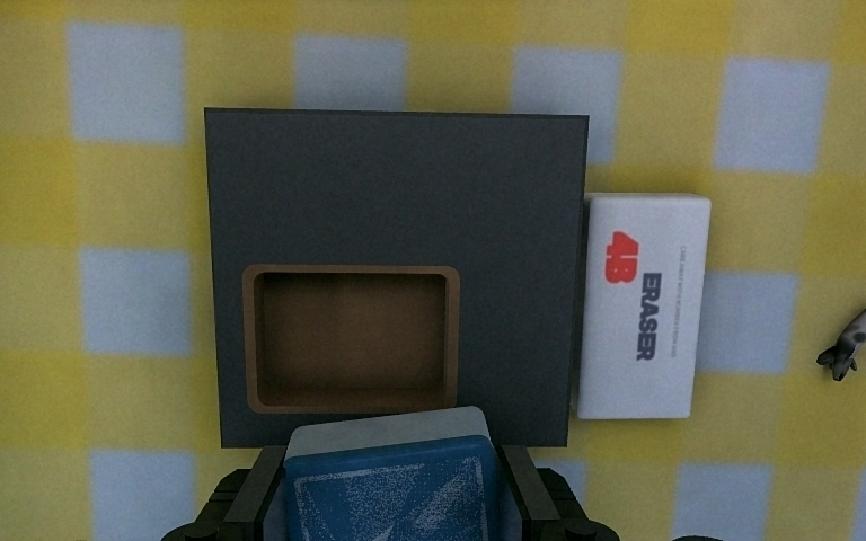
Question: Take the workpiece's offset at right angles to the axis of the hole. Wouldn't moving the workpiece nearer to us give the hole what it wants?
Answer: Yes

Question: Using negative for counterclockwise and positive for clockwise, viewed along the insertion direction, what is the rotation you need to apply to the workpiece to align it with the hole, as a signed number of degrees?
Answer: +7.3°

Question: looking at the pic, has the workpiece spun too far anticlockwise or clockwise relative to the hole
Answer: anticlockwise

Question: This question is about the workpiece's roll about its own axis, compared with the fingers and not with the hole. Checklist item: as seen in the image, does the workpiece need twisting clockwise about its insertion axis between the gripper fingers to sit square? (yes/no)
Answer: Yes

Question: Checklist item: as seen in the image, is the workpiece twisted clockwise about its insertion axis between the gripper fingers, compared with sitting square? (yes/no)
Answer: No

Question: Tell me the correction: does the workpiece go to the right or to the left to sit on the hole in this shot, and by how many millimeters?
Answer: To the left, 12.4 millimeters

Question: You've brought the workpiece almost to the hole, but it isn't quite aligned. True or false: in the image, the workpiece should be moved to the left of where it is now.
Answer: True

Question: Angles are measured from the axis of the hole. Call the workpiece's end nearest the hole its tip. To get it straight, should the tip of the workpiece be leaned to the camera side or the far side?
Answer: Lean it 1.5° to the far side.
